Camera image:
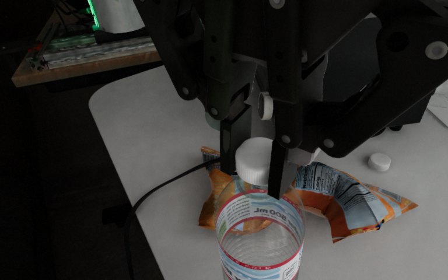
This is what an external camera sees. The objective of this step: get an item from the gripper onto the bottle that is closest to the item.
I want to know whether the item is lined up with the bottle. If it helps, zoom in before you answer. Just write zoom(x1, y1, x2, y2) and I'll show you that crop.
zoom(220, 130, 320, 230)
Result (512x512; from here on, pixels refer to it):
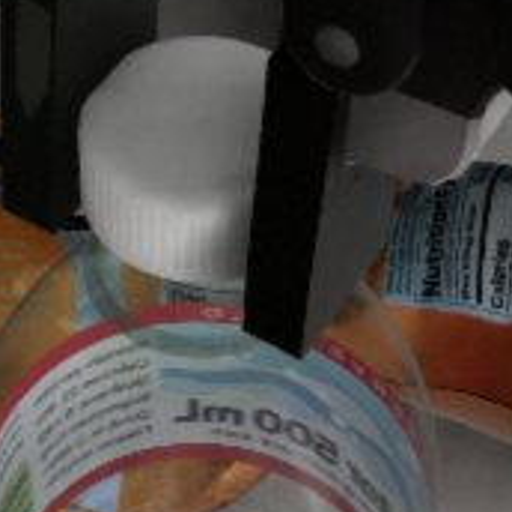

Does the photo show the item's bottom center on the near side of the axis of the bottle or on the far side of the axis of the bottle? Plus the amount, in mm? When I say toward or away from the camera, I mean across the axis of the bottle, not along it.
near side, 0.4 mm

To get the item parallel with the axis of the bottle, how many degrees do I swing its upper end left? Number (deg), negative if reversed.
0.5

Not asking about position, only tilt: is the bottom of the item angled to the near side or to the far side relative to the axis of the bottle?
far side

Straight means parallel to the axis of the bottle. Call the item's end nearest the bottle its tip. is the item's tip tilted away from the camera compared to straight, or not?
yes

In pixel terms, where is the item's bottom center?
[200, 184]

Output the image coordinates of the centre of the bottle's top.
[200, 256]

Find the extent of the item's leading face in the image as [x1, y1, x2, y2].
[80, 96, 322, 282]

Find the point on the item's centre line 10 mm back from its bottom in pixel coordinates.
[200, 124]

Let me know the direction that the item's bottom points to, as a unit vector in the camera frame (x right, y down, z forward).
[0.08, 0.71, 0.70]

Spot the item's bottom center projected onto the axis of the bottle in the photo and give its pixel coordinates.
[199, 181]

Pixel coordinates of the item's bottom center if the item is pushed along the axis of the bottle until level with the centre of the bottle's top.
[200, 258]
